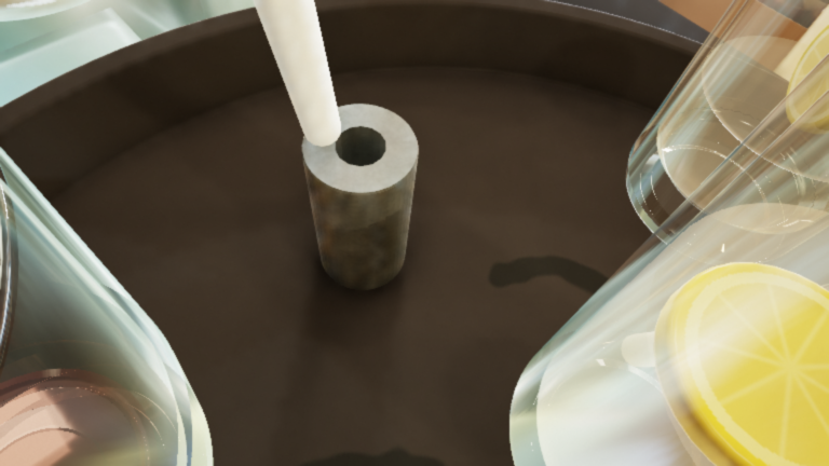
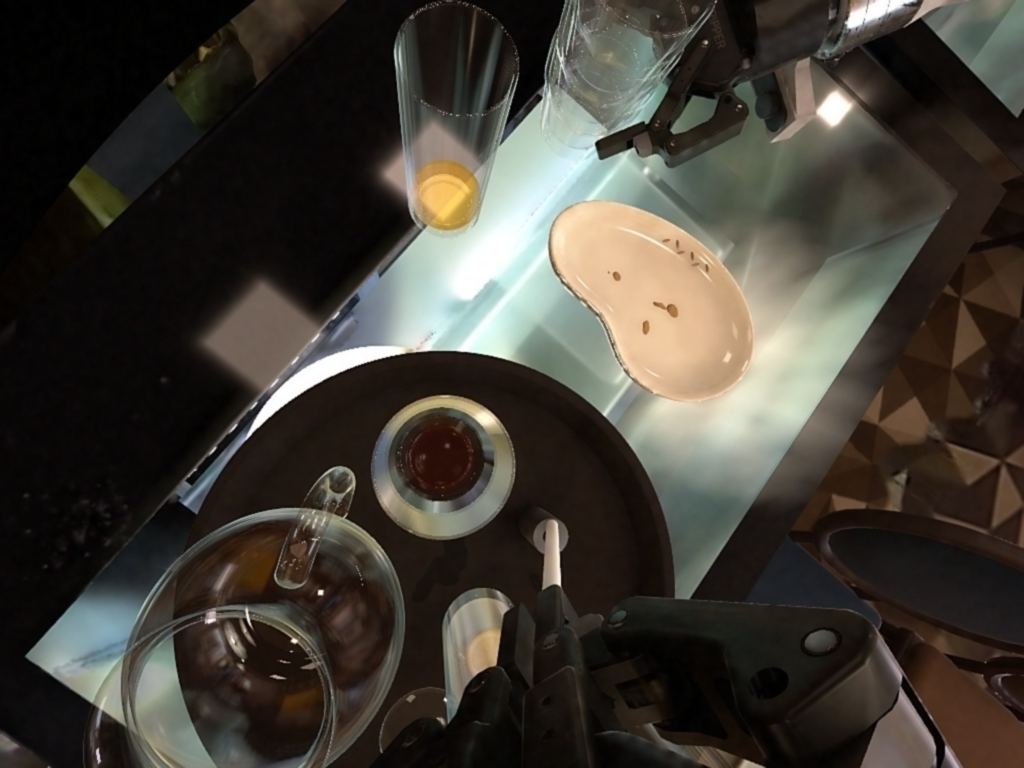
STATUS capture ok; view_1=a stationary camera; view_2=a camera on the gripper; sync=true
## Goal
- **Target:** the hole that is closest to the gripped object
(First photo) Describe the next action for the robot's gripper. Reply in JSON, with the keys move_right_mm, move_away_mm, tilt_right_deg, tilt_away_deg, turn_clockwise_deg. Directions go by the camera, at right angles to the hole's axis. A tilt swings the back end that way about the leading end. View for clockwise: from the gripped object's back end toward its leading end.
{"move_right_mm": 7.8, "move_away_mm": -2.3, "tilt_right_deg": 4, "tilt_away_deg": 15, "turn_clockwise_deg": 0}
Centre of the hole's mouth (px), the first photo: (360, 145)
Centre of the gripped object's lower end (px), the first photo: (322, 129)
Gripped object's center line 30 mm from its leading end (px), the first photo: (295, 39)
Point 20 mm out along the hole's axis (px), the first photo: (358, 73)
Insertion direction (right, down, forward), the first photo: [-0.08, 0.51, 0.86]
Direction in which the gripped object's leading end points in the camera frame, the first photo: [-0.04, 0.26, 0.96]
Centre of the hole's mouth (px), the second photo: (550, 536)
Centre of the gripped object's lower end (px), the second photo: (552, 525)
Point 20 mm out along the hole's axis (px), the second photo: (558, 543)
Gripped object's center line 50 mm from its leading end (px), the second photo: (552, 543)
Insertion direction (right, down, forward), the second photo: [-0.19, 0.08, 0.98]
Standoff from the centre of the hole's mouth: 3 mm
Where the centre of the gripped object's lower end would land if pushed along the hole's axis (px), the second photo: (550, 524)
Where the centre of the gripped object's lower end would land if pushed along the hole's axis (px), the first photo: (323, 139)
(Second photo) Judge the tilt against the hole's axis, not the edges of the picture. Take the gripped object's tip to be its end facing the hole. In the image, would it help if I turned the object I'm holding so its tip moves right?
No
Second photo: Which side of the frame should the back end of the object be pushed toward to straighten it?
Right
